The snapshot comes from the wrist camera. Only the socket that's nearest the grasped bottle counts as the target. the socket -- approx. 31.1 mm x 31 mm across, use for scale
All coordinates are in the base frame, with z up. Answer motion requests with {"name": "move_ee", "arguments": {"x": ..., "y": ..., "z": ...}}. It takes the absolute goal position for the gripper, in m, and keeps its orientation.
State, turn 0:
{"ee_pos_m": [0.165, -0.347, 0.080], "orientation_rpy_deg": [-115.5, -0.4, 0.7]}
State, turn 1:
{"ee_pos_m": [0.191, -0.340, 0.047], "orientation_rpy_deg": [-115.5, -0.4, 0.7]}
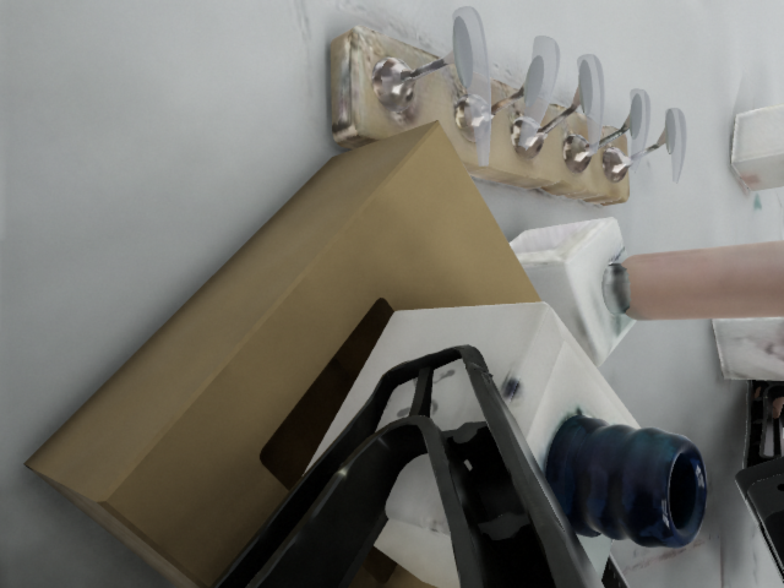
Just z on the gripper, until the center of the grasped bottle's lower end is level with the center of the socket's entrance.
{"name": "move_ee", "arguments": {"x": 0.191, "y": -0.340, "z": 0.044}}
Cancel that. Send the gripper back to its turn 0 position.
{"name": "move_ee", "arguments": {"x": 0.165, "y": -0.347, "z": 0.080}}
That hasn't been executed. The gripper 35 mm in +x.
{"name": "move_ee", "arguments": {"x": 0.226, "y": -0.340, "z": 0.047}}
